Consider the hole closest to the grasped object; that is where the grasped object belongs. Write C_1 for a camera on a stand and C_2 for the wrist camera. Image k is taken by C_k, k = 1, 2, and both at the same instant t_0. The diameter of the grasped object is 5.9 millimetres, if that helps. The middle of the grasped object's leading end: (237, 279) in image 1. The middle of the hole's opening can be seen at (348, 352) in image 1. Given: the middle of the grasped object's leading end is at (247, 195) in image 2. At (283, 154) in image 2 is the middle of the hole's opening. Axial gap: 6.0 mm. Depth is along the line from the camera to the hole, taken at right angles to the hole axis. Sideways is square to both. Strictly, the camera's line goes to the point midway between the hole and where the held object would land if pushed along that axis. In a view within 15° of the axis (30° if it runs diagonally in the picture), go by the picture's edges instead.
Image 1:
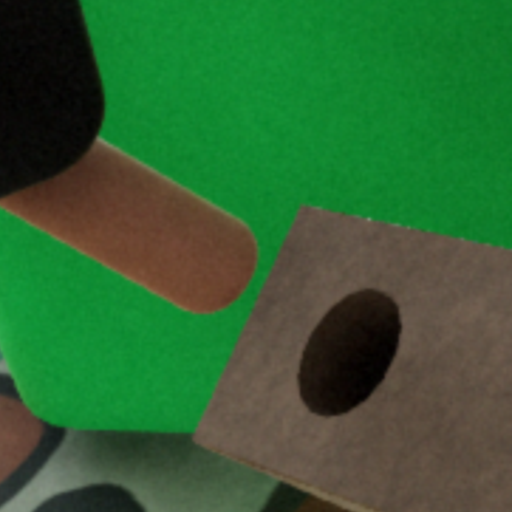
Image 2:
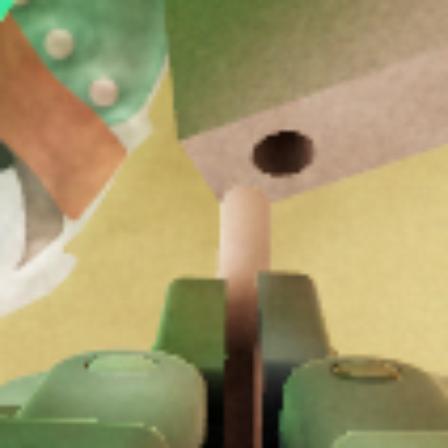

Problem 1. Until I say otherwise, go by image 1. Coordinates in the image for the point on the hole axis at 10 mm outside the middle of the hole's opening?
(222, 293)

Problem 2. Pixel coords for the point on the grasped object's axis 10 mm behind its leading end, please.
(105, 204)

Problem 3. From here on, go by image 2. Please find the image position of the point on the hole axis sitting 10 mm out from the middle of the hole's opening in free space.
(294, 216)

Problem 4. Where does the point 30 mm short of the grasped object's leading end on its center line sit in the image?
(240, 409)

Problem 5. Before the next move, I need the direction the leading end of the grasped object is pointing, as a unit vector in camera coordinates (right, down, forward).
[0.00, -0.78, 0.62]

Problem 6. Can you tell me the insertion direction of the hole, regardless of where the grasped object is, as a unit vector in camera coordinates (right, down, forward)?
[-0.13, -0.80, 0.59]

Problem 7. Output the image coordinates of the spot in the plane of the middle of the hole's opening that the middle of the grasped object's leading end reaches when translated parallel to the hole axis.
(241, 159)

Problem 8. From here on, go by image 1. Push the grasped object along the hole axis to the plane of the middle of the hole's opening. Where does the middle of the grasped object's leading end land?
(310, 314)

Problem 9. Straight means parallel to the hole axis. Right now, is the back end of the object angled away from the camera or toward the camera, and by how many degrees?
Away from the camera, 7 degrees

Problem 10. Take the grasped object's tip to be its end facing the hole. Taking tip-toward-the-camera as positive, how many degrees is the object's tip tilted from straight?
7 degrees

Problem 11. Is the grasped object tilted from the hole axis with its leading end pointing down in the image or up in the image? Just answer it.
Down

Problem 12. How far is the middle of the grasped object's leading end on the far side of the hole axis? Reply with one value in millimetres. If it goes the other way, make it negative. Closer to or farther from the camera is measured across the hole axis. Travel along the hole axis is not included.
5

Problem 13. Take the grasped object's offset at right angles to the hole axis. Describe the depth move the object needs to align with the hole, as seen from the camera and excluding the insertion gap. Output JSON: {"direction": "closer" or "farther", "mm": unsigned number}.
{"direction": "closer", "mm": 5}
